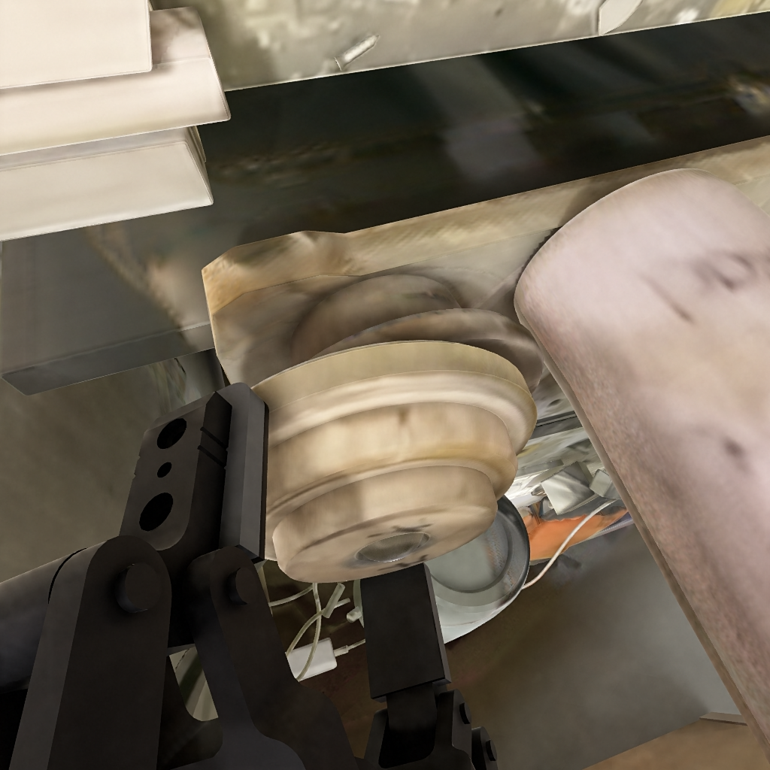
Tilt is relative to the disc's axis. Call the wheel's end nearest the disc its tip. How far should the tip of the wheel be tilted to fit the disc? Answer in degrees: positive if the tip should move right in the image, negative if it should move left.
-3°
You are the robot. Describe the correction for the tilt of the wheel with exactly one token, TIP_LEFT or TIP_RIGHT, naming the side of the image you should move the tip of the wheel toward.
TIP_LEFT
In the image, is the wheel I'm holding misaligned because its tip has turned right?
Yes
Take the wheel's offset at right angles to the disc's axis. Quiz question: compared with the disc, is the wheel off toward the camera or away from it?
Toward it
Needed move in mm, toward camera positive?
-14 mm
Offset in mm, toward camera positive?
14 mm
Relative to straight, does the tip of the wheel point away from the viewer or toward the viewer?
away
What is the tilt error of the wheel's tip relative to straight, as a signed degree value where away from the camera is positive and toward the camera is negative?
+4°
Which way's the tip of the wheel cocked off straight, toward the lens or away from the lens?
Away
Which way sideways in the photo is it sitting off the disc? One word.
left
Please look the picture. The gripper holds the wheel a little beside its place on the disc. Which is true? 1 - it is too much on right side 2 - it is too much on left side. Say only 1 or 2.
2
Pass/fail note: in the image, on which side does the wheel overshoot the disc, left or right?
Left
